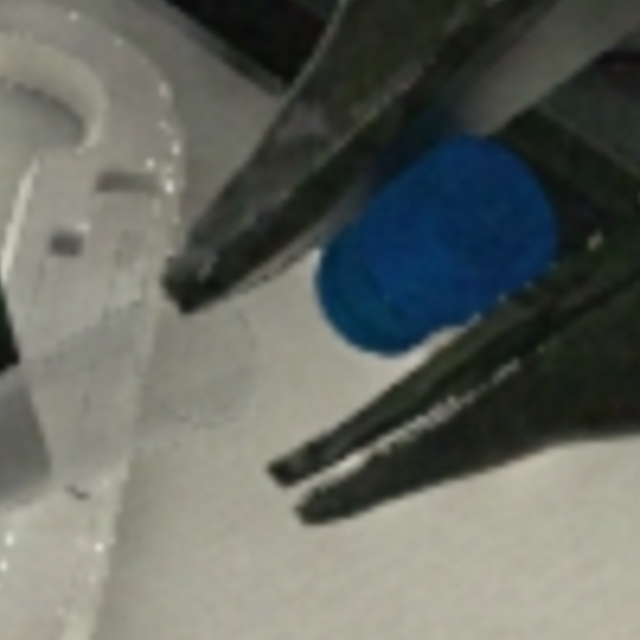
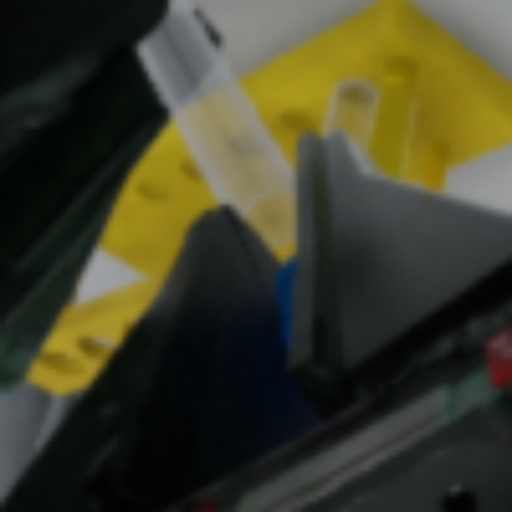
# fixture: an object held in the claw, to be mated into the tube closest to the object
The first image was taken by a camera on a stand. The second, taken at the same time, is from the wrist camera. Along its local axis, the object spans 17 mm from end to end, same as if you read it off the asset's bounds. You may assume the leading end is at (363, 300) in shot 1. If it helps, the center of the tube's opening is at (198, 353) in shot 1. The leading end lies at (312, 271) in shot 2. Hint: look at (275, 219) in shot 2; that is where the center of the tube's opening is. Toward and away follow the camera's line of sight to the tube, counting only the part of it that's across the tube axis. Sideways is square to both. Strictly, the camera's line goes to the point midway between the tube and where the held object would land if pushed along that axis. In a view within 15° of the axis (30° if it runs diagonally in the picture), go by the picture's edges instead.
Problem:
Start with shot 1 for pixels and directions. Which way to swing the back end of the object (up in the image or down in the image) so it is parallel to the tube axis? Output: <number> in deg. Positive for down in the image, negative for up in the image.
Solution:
6.8
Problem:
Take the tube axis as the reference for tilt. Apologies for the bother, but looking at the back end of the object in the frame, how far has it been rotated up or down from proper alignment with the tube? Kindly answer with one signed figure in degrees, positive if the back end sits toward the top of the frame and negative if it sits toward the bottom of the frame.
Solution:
+6.8°
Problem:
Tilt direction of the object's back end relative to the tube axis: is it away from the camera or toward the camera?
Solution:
Away
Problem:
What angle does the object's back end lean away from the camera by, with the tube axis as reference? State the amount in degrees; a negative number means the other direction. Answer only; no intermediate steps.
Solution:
5.6
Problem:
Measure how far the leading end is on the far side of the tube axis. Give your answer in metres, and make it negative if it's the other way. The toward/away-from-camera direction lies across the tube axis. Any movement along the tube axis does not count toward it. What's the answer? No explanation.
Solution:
0.0056
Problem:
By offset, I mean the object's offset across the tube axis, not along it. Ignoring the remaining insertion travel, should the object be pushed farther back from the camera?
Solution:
No.
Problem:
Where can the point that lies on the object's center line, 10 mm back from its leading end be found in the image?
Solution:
(437, 247)
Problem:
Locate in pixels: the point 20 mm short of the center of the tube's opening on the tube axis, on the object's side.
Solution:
(334, 287)
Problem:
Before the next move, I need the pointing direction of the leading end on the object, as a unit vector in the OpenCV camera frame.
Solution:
[-0.59, 0.35, 0.73]
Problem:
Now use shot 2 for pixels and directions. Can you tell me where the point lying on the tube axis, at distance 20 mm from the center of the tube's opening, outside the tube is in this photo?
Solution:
(335, 319)
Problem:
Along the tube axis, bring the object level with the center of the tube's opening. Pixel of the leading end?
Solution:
(265, 194)
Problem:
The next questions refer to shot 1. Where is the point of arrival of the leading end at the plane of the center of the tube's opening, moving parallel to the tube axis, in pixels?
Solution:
(257, 349)
